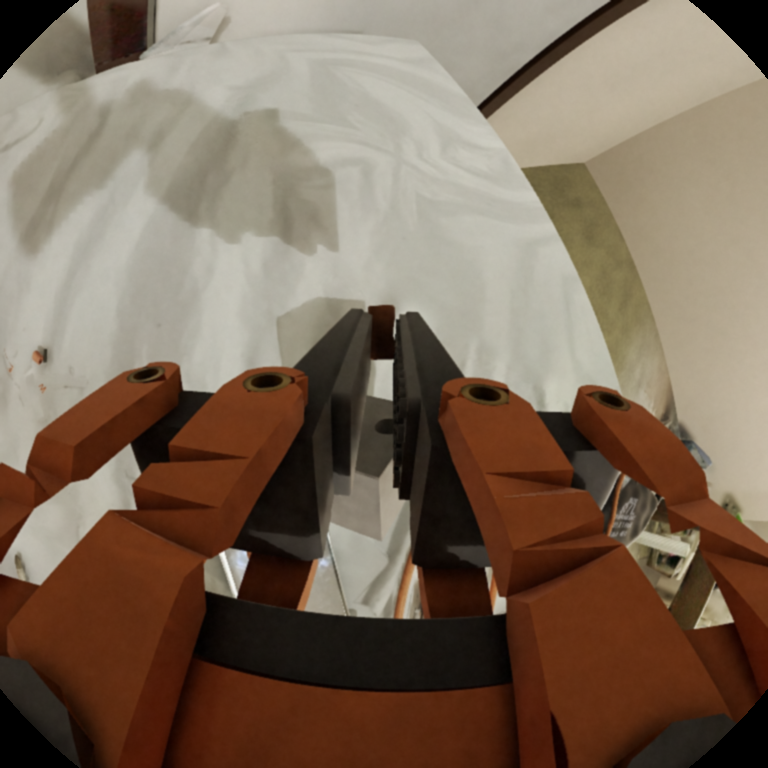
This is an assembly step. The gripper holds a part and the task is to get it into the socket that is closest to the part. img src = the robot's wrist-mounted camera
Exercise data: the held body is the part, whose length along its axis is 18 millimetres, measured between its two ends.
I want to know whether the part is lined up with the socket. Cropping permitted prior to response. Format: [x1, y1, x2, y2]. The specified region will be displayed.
[240, 300, 460, 520]
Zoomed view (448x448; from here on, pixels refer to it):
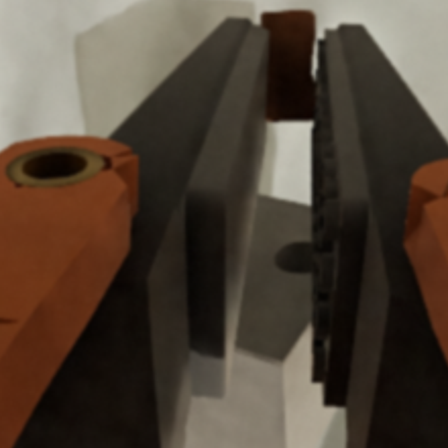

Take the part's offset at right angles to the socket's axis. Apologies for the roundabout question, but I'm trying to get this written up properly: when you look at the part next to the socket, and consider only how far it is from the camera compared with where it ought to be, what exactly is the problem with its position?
It's too close to the camera

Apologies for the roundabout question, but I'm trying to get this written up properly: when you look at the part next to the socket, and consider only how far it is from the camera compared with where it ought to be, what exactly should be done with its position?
Move it farther from the camera

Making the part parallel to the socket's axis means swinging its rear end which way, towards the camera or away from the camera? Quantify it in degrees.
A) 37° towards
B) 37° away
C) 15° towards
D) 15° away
C

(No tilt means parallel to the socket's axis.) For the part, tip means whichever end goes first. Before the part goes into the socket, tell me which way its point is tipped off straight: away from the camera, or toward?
Toward

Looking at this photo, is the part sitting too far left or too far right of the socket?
It's sitting too far left.

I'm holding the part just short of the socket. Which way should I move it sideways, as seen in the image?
Right.

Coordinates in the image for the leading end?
(291, 122)

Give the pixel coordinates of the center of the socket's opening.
(303, 257)

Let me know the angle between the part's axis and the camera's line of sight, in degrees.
82

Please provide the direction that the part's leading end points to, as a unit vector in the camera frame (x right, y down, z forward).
[0.03, 0.98, 0.21]

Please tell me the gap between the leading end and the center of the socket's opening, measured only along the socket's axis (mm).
32.3

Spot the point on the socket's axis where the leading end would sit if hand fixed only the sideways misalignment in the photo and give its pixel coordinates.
(301, 100)

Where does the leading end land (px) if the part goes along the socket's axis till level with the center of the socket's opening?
(295, 286)
